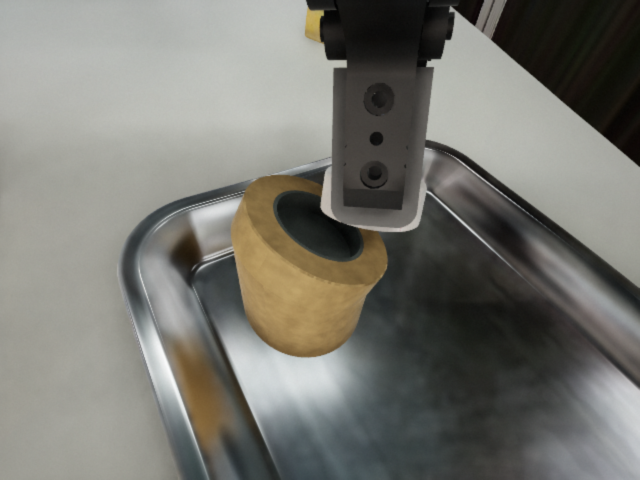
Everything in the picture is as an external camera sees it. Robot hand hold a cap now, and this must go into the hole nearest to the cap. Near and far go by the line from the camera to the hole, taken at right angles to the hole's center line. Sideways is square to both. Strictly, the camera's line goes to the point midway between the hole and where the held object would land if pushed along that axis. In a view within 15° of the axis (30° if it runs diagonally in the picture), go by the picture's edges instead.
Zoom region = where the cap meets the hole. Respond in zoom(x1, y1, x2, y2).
zoom(230, 120, 490, 380)
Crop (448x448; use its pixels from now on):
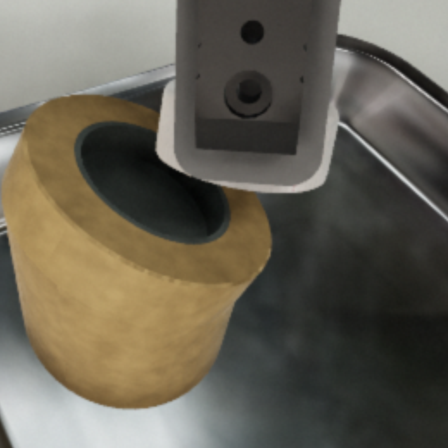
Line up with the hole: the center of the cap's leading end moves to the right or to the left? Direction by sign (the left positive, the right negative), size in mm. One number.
11.8
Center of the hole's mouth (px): (156,178)
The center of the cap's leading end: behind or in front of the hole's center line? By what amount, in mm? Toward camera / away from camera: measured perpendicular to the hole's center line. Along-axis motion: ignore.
In front, 4.8 mm
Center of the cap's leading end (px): (240,160)
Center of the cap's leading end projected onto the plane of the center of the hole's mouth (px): (197,220)
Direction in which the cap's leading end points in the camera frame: [-0.12, 0.92, 0.38]
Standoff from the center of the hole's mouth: 16.4 mm
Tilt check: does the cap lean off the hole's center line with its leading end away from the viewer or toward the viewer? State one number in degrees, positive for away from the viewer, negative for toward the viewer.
-8
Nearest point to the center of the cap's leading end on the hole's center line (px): (194,116)
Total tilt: 25 deg
